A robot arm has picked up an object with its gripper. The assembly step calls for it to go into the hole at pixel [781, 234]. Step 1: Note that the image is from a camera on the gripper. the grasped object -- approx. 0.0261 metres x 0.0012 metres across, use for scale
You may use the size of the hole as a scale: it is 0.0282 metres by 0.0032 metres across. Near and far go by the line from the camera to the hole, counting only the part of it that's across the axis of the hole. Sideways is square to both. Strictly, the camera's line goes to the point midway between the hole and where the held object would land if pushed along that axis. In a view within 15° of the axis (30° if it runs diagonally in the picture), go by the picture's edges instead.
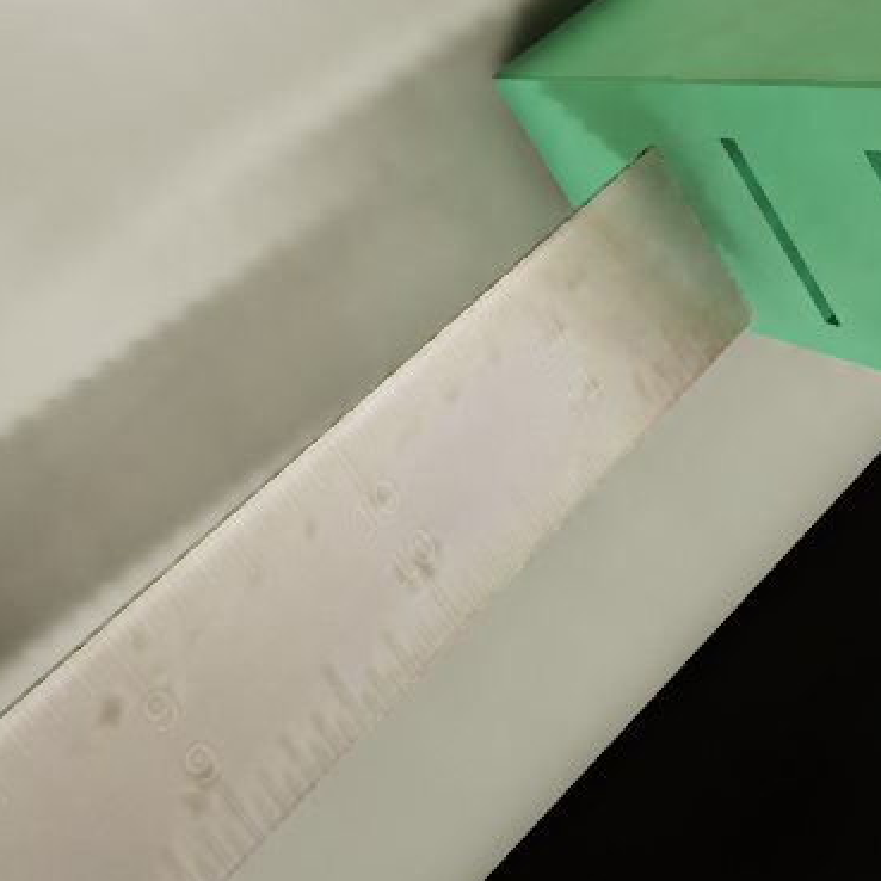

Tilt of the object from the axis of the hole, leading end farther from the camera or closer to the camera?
Farther
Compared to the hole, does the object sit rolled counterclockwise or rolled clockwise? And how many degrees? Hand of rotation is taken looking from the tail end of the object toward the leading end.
2 deg counterclockwise
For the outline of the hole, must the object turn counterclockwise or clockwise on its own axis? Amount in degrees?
2 deg clockwise
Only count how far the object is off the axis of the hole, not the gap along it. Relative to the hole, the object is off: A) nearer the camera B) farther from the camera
B
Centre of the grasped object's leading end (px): (704, 231)
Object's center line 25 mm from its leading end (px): (566, 364)
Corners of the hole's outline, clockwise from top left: (718, 137), (733, 138), (842, 327), (826, 323)
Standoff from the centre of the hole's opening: 0.004 m
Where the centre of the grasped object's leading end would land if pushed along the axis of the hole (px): (729, 209)
